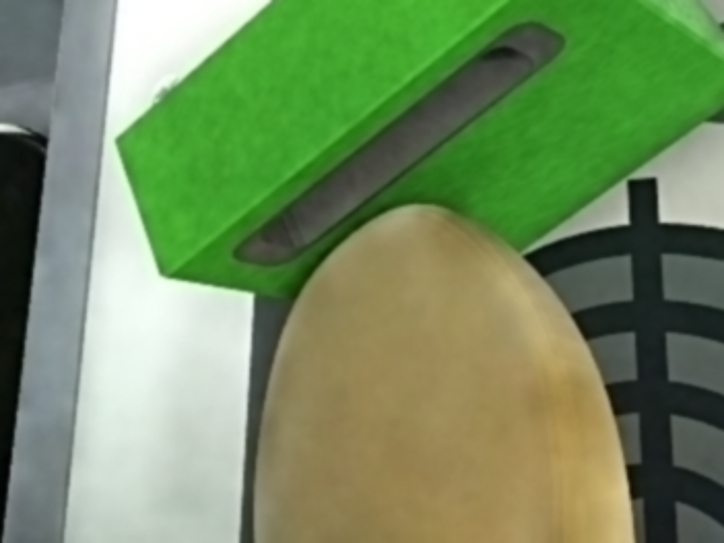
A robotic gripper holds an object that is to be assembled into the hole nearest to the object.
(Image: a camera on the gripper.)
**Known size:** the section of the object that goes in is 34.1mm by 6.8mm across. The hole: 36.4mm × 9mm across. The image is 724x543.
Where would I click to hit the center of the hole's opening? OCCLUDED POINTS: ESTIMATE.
(393, 153)
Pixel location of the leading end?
(363, 236)
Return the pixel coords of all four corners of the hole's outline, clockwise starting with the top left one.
(251, 239), (500, 40), (542, 62), (300, 250)
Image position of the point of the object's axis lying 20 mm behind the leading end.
(403, 396)
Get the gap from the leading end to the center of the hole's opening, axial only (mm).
1.4
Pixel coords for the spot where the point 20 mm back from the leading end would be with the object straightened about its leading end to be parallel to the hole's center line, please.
(437, 397)
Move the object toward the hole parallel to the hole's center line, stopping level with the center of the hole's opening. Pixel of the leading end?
(358, 226)
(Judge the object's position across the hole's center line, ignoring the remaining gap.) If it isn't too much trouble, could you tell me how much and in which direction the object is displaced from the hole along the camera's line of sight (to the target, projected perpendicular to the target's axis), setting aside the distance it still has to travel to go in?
12.8 mm away from the camera
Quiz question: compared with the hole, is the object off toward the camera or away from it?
Away from it
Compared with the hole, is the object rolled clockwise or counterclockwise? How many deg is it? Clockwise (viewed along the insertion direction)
7° counterclockwise
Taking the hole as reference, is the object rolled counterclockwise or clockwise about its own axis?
Counterclockwise
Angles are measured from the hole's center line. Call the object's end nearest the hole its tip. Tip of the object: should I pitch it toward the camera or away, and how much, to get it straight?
Toward, 11°
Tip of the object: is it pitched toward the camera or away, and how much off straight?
Away, 11°
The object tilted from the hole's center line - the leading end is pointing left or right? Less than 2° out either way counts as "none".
Right
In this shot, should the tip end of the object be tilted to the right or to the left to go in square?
It should be tilted to the left.
